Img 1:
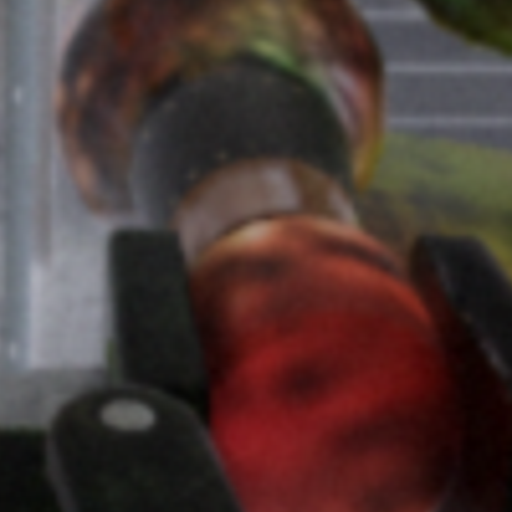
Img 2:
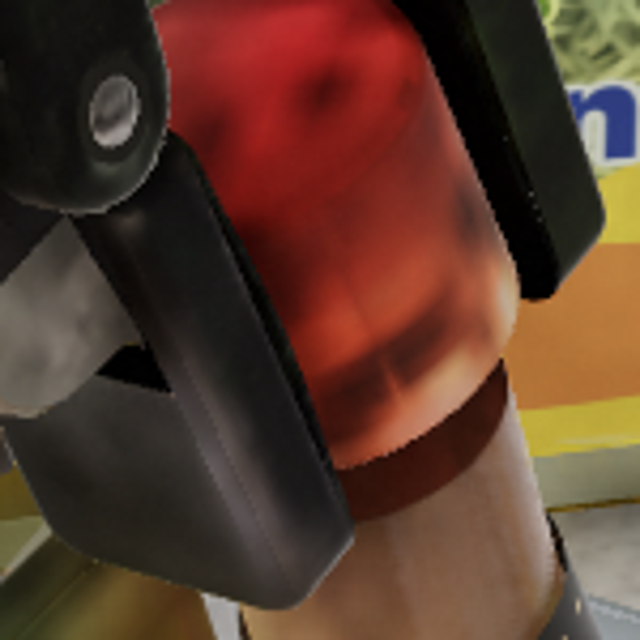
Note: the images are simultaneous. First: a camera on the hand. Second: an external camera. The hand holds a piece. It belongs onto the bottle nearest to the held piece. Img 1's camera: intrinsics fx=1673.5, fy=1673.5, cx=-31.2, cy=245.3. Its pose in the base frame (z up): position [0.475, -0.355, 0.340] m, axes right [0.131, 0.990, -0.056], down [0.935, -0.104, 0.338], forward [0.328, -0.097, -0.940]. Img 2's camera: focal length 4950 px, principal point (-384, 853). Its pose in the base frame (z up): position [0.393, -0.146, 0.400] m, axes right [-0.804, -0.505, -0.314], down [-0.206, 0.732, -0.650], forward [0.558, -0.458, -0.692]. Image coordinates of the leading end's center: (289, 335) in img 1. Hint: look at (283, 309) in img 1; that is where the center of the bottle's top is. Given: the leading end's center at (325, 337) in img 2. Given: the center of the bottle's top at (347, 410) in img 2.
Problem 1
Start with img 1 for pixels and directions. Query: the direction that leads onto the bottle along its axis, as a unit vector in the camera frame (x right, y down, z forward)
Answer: [0.06, -0.34, 0.94]

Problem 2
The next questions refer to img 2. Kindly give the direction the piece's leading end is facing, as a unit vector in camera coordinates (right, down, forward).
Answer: [0.38, 0.64, 0.67]

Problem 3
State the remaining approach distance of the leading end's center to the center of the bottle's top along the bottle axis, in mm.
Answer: 6.4 mm

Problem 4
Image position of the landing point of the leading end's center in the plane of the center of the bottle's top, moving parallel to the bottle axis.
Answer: (346, 408)

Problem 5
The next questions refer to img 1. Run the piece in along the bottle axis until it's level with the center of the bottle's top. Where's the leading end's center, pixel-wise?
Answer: (281, 311)

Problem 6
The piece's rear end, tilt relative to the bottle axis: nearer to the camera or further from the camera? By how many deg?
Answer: further, 4°

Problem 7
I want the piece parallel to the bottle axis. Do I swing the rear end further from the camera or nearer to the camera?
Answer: nearer
